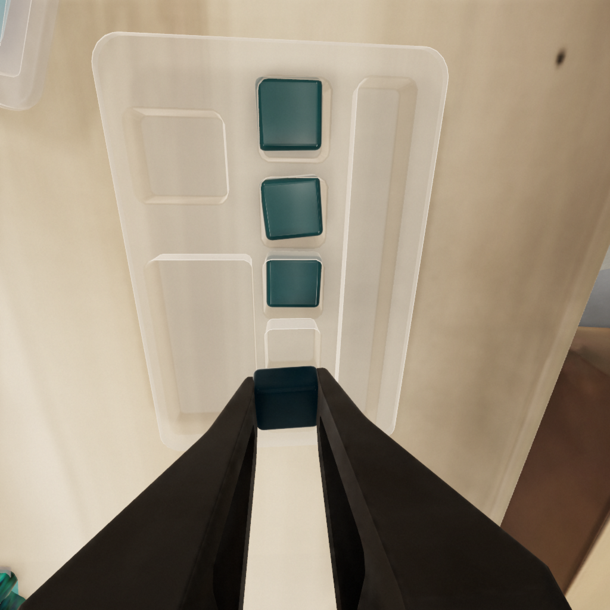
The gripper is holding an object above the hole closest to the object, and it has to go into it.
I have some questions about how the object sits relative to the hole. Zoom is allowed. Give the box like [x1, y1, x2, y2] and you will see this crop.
[240, 300, 410, 470]
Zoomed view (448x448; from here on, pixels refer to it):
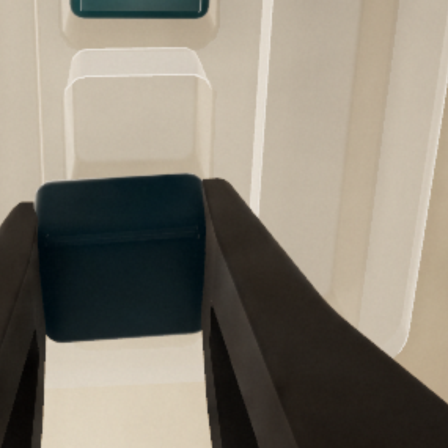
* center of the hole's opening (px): (138, 145)
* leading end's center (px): (122, 227)
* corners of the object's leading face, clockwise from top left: (34, 174), (203, 165), (201, 275), (48, 285)
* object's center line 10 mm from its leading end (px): (125, 292)
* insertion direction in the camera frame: [-0.08, -0.40, 0.91]
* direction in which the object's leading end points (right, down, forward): [-0.08, -0.57, 0.82]
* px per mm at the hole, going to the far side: 5.7
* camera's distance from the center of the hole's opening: 14.2 cm
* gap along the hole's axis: 24 mm
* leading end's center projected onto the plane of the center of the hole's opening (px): (117, 131)

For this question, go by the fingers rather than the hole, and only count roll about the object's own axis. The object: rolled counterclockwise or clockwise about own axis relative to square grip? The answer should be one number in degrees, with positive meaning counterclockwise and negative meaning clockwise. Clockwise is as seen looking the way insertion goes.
1

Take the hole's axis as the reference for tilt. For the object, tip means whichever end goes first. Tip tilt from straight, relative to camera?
11° toward the camera.

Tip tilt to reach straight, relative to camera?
11° away from the camera.

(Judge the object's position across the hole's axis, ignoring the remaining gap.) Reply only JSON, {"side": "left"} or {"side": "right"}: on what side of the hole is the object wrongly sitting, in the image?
{"side": "left"}

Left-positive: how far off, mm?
3 mm

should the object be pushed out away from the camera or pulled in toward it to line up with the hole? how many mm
pushed out away from the camera, 3 mm

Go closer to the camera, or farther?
Farther.

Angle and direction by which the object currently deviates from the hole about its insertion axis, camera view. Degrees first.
3° counterclockwise
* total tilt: 11 degrees
